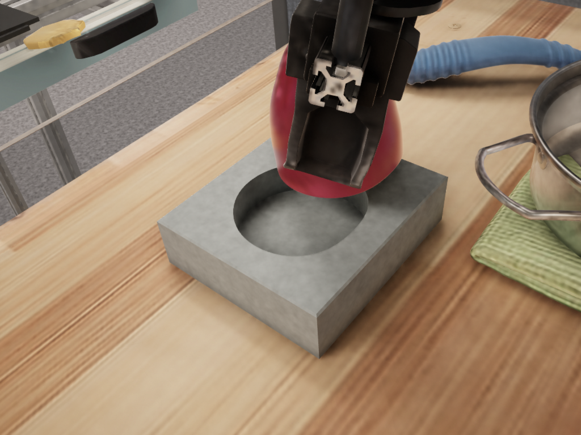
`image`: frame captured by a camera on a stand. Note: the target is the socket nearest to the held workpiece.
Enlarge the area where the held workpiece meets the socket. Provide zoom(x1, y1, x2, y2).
zoom(170, 20, 510, 360)
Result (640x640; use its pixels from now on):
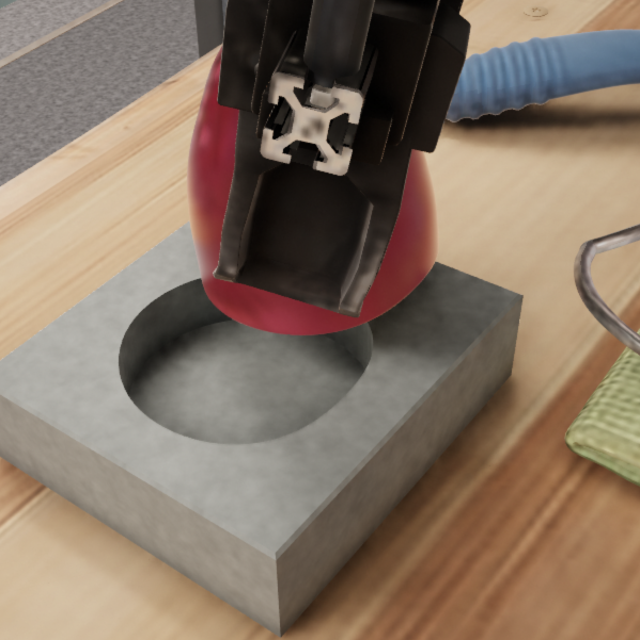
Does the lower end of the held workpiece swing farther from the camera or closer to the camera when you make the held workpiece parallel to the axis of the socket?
Farther
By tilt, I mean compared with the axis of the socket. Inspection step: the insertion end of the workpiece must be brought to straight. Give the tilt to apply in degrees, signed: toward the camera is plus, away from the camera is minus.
-3°
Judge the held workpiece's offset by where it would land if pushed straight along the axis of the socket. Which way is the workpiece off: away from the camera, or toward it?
away
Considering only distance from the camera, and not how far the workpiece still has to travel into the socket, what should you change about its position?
Move it closer to the camera
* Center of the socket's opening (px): (244, 349)
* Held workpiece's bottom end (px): (318, 260)
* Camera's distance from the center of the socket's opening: 18.0 cm
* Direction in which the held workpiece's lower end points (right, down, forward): [0.15, 0.76, 0.63]
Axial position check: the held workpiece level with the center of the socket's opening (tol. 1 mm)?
No
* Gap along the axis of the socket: 0.6 cm
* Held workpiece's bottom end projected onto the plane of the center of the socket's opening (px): (318, 285)
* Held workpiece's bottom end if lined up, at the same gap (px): (242, 324)
